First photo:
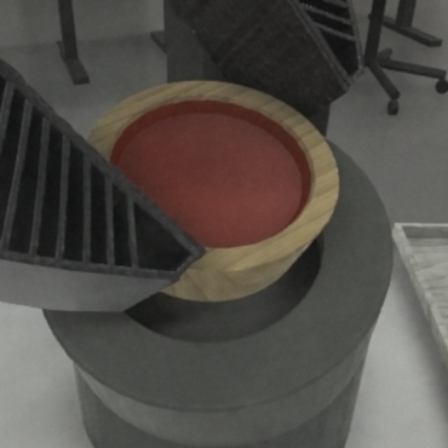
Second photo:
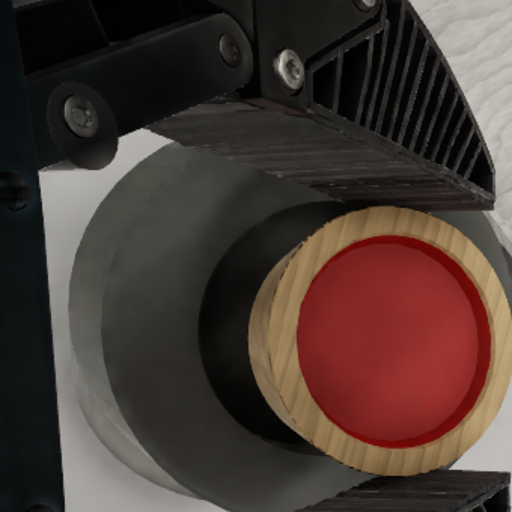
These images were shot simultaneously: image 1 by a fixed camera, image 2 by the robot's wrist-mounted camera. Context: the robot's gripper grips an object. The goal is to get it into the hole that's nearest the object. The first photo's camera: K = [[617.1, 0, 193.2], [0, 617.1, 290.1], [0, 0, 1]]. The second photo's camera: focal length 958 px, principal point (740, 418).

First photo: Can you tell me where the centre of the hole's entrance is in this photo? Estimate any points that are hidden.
(209, 239)
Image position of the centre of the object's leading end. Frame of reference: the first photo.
(204, 218)
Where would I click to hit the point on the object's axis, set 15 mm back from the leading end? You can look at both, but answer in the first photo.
(210, 171)
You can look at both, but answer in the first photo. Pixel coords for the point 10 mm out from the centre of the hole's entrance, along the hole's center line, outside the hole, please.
(205, 214)
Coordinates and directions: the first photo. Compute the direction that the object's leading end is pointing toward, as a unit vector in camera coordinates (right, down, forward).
[-0.07, 0.55, 0.84]
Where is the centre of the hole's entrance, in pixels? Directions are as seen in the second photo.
(339, 331)
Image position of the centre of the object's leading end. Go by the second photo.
(359, 343)
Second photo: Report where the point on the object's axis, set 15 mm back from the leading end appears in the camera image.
(399, 342)
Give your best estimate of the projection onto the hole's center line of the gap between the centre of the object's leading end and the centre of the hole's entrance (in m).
0.0096 m
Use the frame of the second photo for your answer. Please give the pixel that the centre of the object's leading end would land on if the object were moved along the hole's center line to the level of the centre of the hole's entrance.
(340, 336)
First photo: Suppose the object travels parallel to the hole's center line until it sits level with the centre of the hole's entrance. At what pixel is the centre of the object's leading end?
(207, 242)
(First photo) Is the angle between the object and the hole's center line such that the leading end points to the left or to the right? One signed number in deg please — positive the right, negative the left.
-10
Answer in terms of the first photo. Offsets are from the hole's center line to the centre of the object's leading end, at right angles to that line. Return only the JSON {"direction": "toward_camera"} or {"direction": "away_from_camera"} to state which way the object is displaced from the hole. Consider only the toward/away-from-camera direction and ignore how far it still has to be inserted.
{"direction": "toward_camera"}
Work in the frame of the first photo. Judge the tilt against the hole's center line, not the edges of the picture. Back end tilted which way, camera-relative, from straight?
Away from the camera.
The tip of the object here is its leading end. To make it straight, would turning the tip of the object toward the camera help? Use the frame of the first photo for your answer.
No
